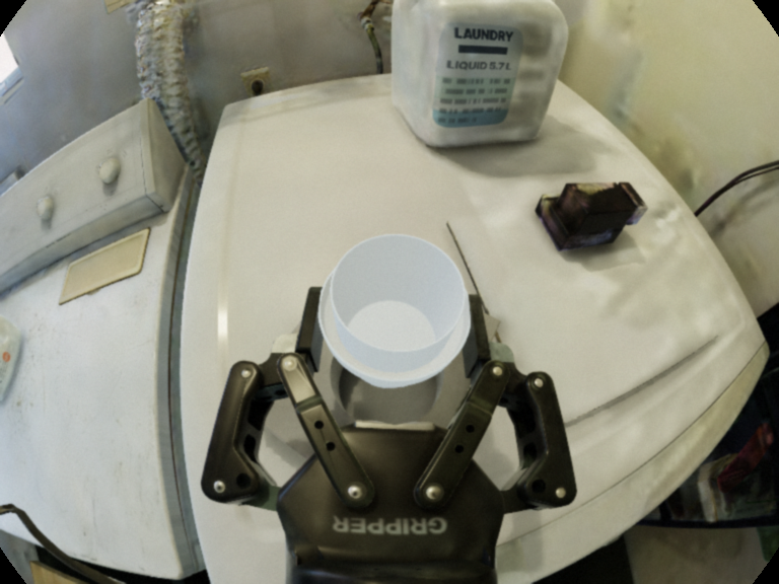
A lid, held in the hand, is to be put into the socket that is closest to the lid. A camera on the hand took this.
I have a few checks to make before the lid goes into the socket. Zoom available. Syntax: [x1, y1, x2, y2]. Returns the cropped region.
[240, 210, 530, 500]
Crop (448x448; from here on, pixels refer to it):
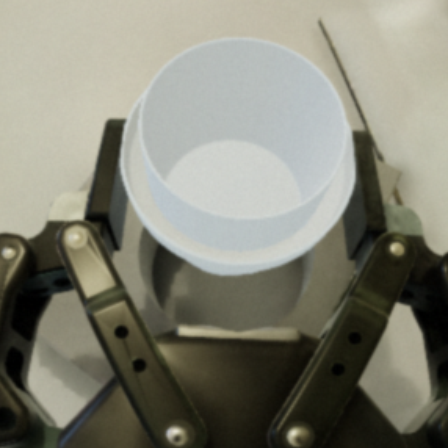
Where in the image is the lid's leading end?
[231, 203]
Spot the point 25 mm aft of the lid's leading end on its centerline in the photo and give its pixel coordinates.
[235, 177]
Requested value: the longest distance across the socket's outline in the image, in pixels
176 px
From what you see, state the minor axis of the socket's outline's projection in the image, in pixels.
166 px
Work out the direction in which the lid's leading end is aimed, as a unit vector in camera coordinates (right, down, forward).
[-0.06, 0.50, 0.87]
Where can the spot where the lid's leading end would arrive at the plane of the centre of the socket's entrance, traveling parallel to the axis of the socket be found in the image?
[231, 206]
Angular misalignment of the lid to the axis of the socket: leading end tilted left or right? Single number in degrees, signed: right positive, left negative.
-4
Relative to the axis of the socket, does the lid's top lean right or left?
Right
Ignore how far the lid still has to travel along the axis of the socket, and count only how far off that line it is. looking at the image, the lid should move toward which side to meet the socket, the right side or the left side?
the left side
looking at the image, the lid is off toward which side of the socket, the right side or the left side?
the right side
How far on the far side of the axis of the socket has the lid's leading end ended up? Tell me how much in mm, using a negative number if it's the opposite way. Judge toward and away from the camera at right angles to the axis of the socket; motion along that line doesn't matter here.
18
